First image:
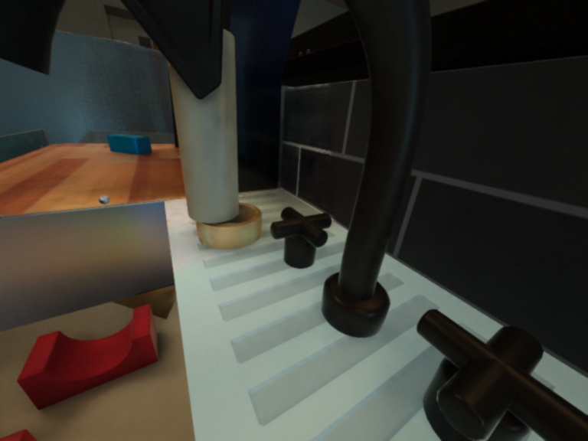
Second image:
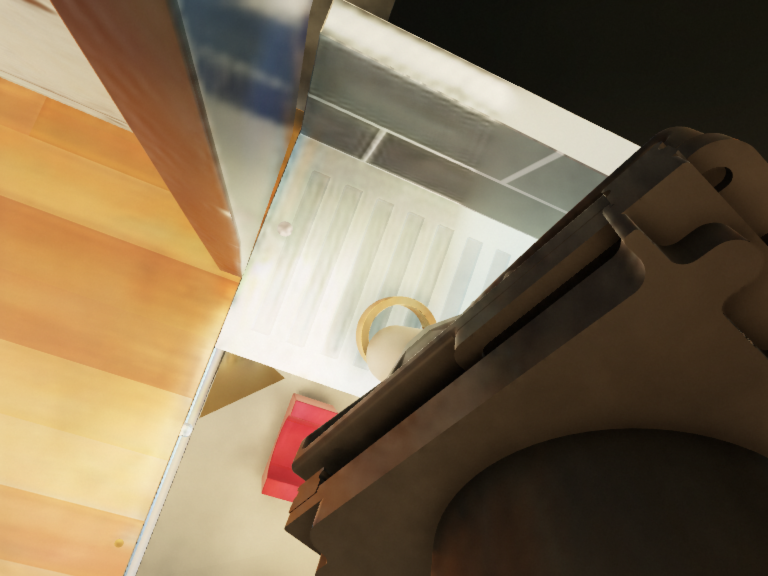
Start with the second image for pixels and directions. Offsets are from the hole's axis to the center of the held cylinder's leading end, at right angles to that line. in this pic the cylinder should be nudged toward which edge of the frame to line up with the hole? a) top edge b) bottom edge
a
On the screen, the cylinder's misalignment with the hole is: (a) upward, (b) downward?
(b) downward
